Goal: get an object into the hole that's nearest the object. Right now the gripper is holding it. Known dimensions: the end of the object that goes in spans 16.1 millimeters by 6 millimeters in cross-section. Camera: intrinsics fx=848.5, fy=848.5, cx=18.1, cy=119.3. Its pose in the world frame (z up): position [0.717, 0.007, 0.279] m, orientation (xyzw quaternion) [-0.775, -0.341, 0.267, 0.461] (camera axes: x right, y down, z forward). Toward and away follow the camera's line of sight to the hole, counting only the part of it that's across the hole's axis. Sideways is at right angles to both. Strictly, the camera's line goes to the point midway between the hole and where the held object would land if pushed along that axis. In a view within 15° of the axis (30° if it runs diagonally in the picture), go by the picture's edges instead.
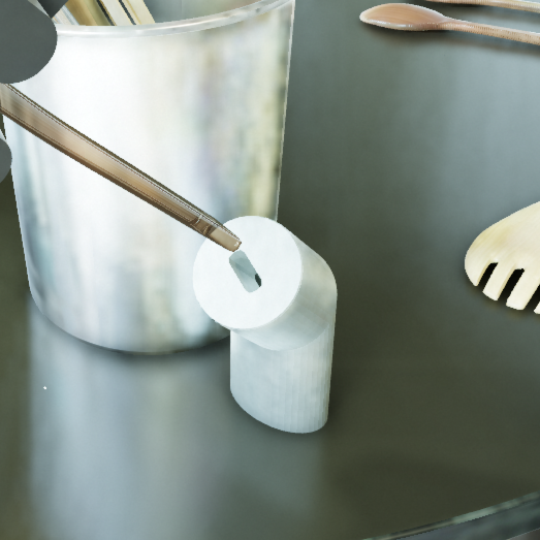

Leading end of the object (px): [223, 235]
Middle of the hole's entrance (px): [244, 271]
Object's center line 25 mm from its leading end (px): [196, 219]
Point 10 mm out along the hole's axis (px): [232, 263]
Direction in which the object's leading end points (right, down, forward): [0.55, 0.33, 0.77]
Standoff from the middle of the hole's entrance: 10.0 mm
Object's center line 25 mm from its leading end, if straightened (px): [191, 212]
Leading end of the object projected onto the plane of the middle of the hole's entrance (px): [236, 244]

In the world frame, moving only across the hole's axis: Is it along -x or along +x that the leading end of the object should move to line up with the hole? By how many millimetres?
8.1 mm +x

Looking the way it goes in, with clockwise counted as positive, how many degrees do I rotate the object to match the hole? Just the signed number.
+17

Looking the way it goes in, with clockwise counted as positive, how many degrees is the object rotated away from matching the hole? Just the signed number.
-17

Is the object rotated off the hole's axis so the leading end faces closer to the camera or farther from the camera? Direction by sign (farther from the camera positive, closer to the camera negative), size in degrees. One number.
+7

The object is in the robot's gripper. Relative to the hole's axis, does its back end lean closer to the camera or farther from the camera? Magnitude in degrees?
7° closer

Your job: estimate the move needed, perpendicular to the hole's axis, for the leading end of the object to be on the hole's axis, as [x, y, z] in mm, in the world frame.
[8.1, -5.3, -5.1]

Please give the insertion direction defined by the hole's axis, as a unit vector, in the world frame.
[0.00, 0.70, -0.72]

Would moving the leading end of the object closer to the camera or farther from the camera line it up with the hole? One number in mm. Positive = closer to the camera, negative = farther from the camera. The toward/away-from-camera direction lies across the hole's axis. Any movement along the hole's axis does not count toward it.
+9.0

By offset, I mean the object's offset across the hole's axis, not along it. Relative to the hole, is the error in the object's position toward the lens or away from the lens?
Away from the lens

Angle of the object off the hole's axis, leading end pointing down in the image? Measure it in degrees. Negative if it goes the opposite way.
-1

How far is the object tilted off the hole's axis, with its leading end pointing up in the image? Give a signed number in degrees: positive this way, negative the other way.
+1

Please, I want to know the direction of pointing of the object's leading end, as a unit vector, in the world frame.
[-0.12, 0.72, -0.68]
